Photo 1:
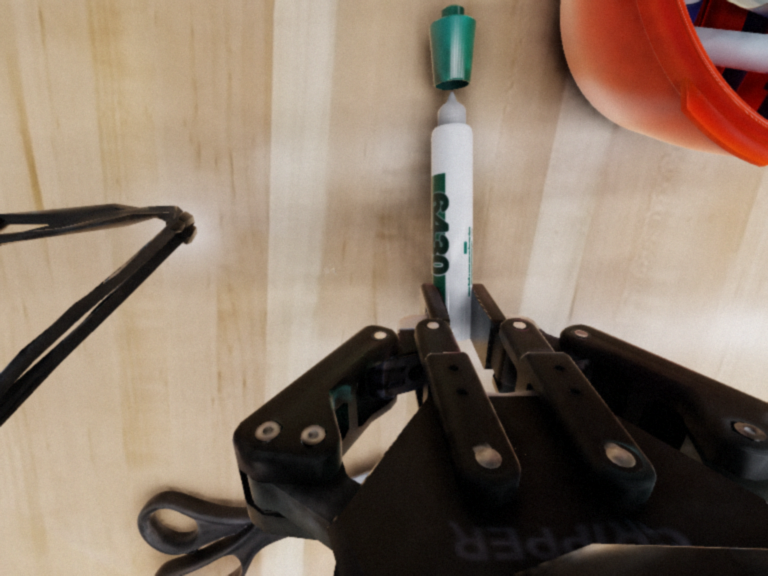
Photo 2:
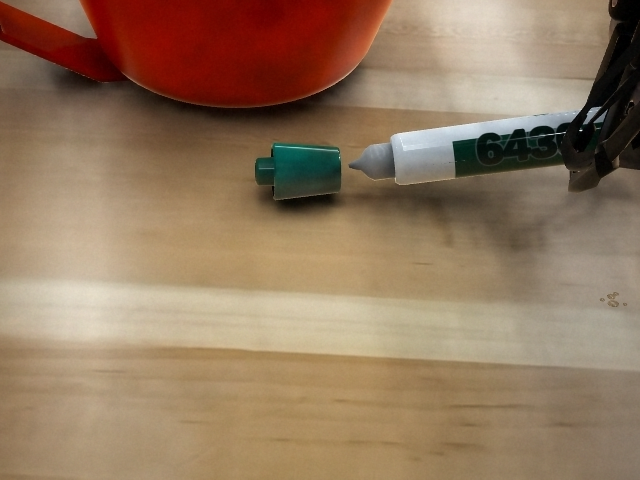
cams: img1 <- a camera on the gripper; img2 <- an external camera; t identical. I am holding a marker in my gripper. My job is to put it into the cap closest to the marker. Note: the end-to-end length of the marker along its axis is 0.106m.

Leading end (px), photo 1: (451, 92)
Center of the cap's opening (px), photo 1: (452, 85)
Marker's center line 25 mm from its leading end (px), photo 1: (451, 153)
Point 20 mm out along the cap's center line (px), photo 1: (451, 135)
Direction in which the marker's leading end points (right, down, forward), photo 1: [-0.02, -0.99, -0.11]
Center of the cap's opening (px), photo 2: (338, 169)
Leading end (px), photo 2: (348, 165)
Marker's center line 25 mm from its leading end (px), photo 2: (422, 156)
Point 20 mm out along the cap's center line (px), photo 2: (397, 167)
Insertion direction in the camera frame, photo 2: [-0.99, 0.03, -0.09]
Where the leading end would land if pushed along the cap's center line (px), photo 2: (339, 166)
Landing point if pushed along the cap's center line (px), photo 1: (451, 84)
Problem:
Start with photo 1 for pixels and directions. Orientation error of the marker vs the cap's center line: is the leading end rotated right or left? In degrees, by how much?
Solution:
0°
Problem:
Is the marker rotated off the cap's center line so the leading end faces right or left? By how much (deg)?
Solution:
0°
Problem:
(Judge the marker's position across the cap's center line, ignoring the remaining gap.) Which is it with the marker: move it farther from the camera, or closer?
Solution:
Move it farther from the camera, 1.8 mm.
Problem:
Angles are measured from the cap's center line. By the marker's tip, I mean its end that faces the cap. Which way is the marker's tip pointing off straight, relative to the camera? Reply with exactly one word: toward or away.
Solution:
away
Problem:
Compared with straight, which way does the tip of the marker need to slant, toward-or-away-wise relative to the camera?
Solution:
Toward the camera
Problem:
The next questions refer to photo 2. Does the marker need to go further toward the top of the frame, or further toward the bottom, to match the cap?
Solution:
Further toward the bottom
